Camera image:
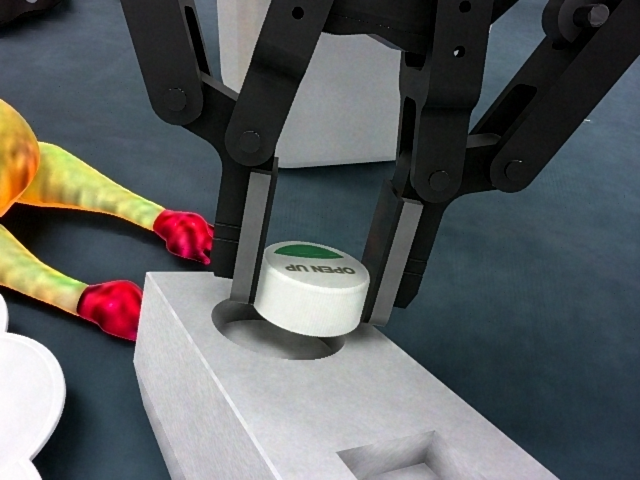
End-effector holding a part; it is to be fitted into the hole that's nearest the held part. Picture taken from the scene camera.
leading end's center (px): [306, 306]

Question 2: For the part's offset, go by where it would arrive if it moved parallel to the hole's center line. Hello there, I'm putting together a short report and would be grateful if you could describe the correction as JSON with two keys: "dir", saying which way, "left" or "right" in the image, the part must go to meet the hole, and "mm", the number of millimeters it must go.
{"dir": "left", "mm": 6.2}

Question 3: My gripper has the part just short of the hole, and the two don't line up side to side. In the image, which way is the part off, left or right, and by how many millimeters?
Right, 6.2 mm
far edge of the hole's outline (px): [286, 298]
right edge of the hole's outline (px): [345, 339]
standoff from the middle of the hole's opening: 3.1 mm
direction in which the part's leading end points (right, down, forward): [-0.22, 0.91, 0.35]
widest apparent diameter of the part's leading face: 111 px
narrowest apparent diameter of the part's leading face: 52 px

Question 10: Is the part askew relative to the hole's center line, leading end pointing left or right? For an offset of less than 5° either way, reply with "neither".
neither
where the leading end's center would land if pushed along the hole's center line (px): [303, 316]
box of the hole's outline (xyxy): [211, 294, 345, 360]
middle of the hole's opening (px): [279, 324]
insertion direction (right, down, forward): [-0.22, 0.93, 0.28]
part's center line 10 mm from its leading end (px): [313, 275]

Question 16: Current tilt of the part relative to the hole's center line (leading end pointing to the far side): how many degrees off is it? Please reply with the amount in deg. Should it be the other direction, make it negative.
4

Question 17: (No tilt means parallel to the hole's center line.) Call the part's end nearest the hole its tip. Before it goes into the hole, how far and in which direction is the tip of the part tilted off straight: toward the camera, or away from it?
4° away from the camera

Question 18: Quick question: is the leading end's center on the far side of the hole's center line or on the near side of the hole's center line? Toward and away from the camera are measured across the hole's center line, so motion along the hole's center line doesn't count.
far side

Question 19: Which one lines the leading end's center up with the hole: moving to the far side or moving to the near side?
near side
